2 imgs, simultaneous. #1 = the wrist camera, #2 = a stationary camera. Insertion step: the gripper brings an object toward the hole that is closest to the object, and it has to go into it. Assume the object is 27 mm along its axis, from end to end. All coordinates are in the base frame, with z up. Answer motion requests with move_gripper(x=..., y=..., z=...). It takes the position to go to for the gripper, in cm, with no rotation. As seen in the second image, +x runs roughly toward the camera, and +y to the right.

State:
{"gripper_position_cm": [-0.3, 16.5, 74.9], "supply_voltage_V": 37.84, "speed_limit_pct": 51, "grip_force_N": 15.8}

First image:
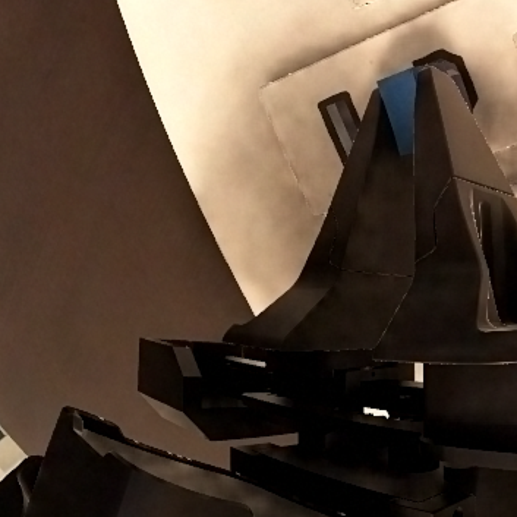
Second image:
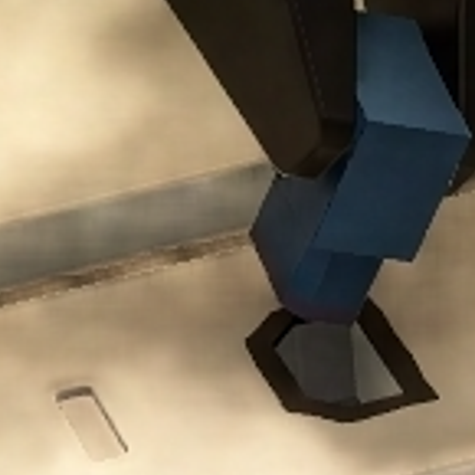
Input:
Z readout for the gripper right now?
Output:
74.9 cm
